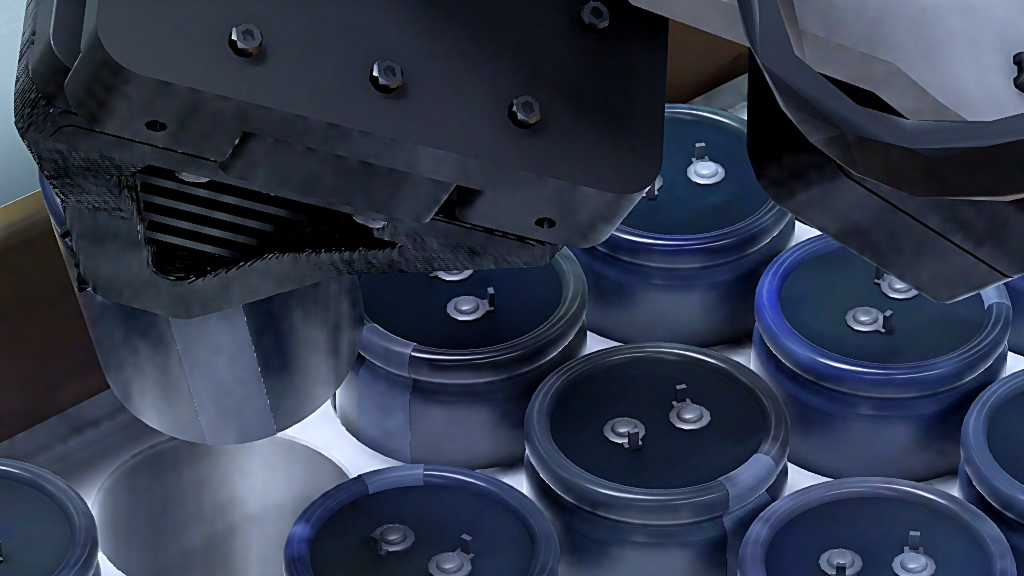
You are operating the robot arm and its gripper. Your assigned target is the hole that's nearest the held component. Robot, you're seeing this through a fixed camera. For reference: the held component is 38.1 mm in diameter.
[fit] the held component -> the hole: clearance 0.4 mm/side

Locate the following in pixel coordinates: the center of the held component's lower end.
(231, 328)
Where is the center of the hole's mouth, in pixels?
(226, 511)
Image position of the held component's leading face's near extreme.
(244, 447)
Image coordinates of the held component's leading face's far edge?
(218, 213)
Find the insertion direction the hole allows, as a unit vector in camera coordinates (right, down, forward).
[0.00, 0.81, 0.59]
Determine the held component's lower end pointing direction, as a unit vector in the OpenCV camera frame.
[0.08, 0.49, 0.87]
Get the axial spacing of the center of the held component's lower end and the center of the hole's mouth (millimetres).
33.7 mm
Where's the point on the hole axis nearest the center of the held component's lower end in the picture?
(217, 326)
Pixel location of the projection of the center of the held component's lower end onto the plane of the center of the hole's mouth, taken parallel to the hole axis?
(240, 513)
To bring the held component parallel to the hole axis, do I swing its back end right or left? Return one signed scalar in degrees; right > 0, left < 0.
6
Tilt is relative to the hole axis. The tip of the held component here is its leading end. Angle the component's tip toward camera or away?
toward
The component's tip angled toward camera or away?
away
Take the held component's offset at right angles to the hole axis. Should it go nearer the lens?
No
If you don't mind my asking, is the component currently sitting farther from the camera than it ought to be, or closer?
closer
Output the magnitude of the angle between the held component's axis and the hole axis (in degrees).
25 degrees
